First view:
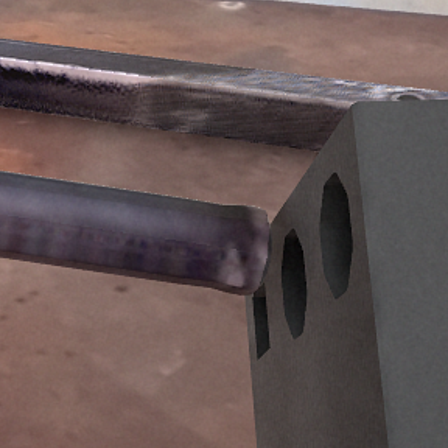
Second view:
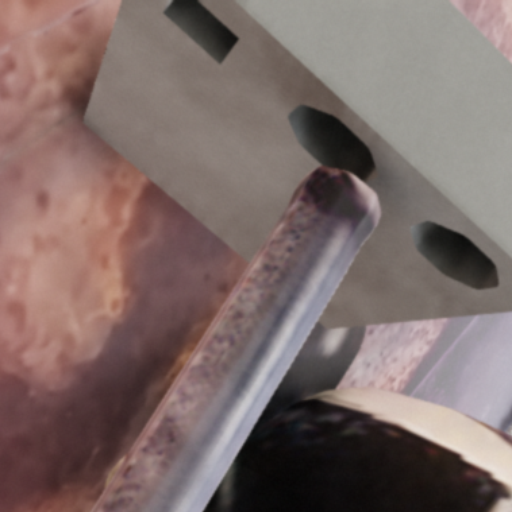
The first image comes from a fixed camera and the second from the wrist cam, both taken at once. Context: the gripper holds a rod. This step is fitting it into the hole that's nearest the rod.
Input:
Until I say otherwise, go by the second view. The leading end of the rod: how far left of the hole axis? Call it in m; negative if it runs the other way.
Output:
-0.0055

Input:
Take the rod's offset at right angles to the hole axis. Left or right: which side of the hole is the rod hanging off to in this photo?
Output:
right

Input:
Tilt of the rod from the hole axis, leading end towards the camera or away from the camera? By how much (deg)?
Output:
9° away

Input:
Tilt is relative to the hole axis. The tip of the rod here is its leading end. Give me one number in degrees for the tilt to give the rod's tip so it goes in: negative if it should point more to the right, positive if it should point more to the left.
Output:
-5°

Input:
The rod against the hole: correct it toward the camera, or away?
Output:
away

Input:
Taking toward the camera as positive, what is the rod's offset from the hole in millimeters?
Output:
2.5 mm

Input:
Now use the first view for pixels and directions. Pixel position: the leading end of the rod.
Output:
(265, 253)

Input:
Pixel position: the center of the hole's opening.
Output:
(293, 284)

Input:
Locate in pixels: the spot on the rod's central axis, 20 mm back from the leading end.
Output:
(127, 233)

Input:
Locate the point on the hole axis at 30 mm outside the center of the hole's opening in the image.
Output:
(89, 289)

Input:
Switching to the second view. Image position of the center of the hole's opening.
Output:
(332, 145)

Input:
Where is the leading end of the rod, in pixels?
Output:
(346, 189)

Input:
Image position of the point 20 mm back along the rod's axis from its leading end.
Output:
(278, 298)

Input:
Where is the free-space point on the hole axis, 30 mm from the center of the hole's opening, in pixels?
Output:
(210, 303)

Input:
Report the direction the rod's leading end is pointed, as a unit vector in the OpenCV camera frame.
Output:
[0.50, -0.82, 0.27]

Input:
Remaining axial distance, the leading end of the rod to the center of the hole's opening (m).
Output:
0.0049 m

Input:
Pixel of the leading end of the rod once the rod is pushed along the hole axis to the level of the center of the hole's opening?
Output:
(366, 163)

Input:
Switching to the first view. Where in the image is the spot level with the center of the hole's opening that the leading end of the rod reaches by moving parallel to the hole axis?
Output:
(299, 252)

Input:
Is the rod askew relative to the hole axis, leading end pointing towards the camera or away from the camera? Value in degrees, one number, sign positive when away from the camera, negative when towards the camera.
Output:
1

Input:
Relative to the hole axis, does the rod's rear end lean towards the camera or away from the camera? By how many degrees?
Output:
1° towards
